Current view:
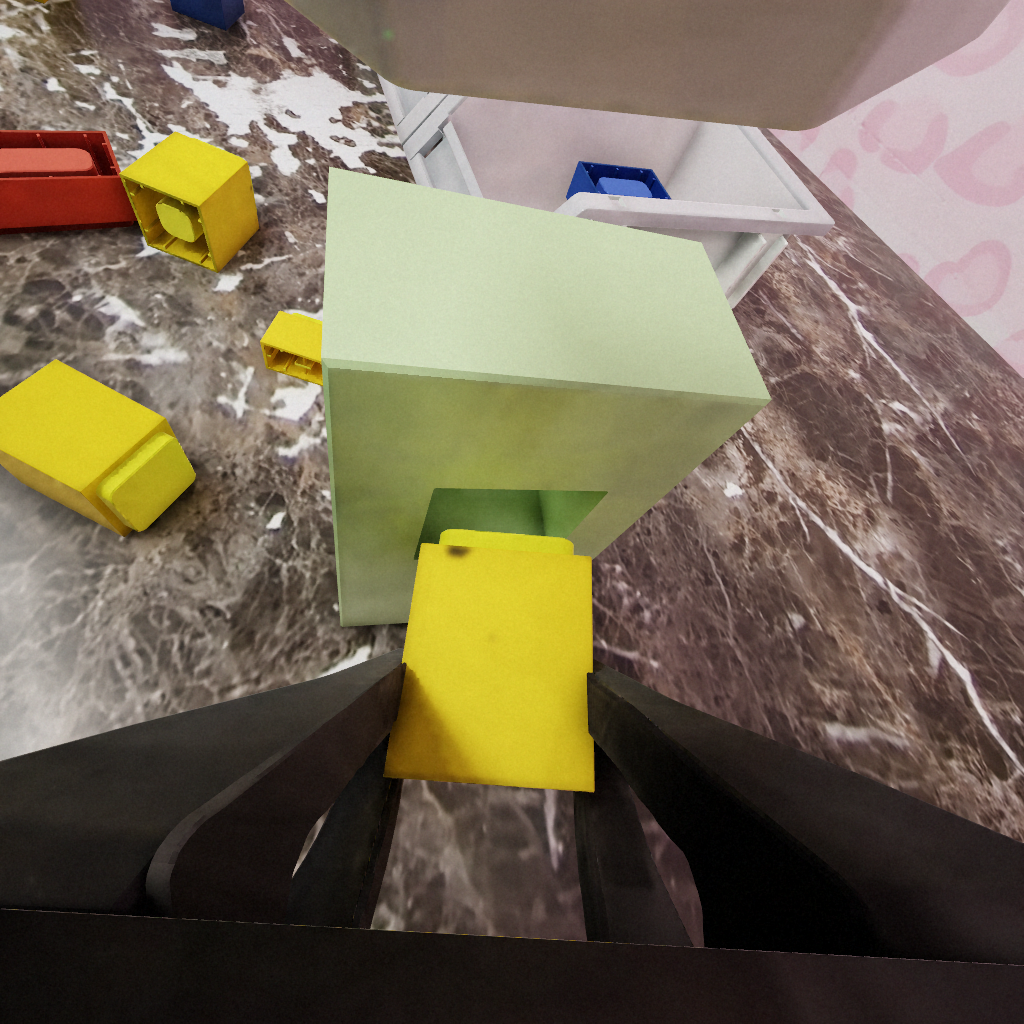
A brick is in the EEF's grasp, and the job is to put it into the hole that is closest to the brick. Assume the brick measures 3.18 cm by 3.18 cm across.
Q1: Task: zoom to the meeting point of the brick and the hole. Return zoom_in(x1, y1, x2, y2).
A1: zoom_in(190, 320, 750, 880)
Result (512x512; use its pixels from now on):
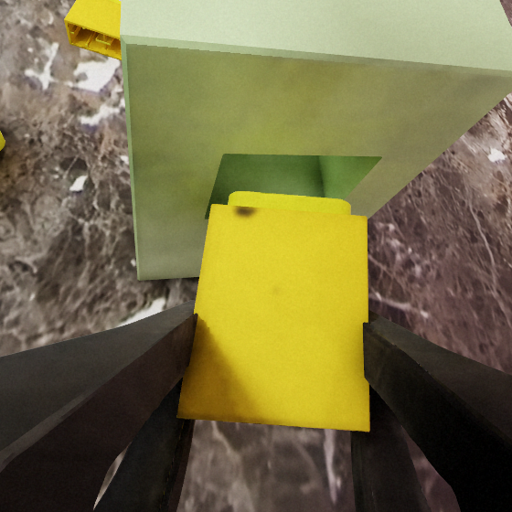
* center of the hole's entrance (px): (285, 190)
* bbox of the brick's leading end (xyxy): [227, 188, 353, 241]
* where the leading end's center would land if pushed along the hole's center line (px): (283, 187)
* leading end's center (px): (288, 218)
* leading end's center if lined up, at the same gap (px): (289, 221)
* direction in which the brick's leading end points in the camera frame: [0.06, -0.88, 0.47]
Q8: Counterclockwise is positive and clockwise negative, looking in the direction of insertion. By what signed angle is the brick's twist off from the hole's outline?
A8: +13°
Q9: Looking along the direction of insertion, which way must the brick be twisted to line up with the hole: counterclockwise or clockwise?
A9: clockwise
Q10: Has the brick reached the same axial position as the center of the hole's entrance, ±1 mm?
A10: no
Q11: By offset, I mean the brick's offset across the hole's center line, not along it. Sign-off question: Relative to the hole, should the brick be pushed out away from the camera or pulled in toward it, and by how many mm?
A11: Out away from the camera, 2.4 mm
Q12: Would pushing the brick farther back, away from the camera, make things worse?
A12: No
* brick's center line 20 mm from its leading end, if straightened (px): (299, 303)
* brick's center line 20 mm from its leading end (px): (281, 303)
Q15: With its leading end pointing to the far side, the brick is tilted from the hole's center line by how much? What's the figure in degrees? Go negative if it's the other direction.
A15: 3
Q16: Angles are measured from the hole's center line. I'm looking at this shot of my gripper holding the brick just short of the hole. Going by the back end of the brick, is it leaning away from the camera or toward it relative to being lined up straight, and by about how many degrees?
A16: Toward the camera, 3°
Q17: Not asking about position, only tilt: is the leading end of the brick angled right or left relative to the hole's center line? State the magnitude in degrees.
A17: right, 11°
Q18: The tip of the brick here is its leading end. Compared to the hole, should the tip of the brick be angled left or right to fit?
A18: Left.
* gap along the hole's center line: 8.2 mm
